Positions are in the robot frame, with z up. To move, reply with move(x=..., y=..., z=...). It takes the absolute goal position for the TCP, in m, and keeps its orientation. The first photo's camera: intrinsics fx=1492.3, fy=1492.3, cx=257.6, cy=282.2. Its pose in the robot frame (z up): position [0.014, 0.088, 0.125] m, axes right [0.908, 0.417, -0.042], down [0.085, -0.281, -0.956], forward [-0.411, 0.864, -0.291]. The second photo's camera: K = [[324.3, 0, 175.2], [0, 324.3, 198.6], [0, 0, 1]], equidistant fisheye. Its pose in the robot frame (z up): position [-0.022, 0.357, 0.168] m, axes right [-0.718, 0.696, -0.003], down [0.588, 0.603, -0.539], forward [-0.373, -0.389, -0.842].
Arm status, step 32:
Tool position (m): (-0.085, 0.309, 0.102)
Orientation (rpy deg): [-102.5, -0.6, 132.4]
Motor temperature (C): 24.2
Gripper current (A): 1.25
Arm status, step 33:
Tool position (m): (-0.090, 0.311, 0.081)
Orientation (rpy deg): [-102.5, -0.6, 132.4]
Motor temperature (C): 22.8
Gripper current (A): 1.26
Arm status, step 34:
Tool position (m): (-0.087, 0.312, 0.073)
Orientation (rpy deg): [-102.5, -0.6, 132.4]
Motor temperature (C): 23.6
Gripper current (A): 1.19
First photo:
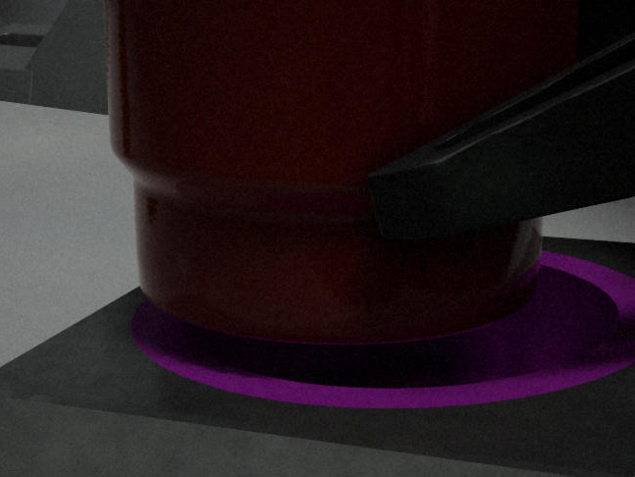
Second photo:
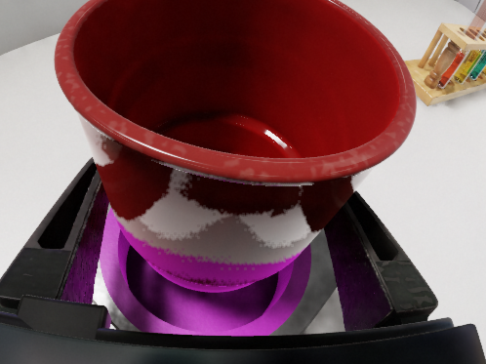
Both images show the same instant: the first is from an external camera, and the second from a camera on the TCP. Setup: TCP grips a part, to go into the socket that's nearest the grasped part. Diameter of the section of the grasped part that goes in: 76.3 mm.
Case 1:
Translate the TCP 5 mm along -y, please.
move(x=-0.087, y=0.307, z=0.073)
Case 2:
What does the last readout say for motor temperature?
23.6 C
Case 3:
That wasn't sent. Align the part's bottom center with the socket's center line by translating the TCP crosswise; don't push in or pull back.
move(x=-0.079, y=0.318, z=0.073)
